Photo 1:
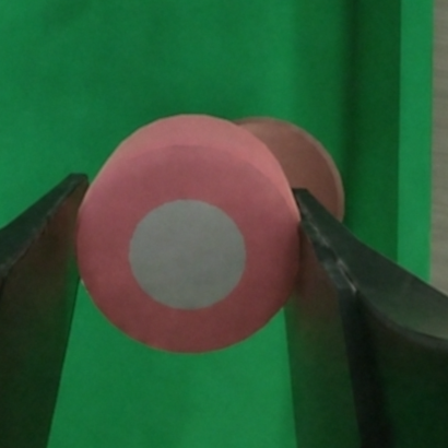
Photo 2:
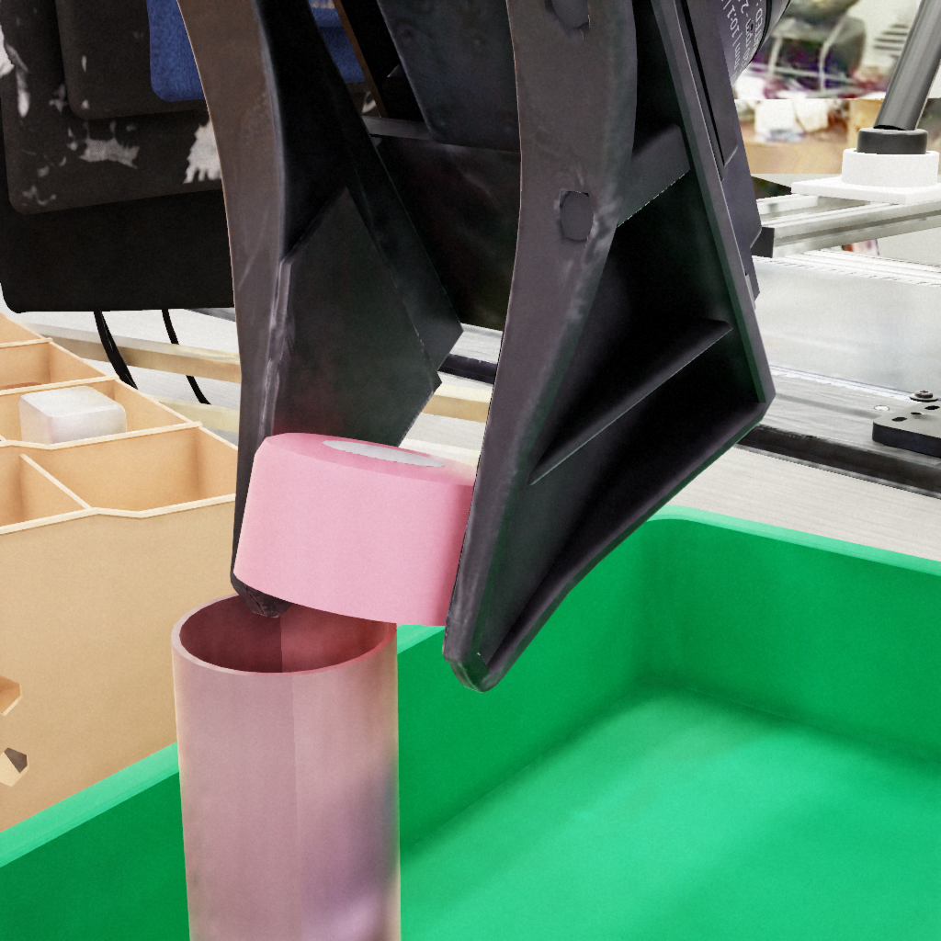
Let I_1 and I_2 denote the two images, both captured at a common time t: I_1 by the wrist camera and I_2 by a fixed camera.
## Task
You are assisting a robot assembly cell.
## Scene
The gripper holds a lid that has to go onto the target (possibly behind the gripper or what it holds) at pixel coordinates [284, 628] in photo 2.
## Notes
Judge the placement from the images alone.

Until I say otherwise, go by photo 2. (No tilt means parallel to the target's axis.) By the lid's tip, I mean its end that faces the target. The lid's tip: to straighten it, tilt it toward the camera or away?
Away, by 10.7°.

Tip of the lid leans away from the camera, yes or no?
No

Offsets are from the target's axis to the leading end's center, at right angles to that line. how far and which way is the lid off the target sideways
13 mm right

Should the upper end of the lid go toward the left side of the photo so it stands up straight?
Yes

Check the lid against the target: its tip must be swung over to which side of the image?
Right

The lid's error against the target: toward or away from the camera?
Toward
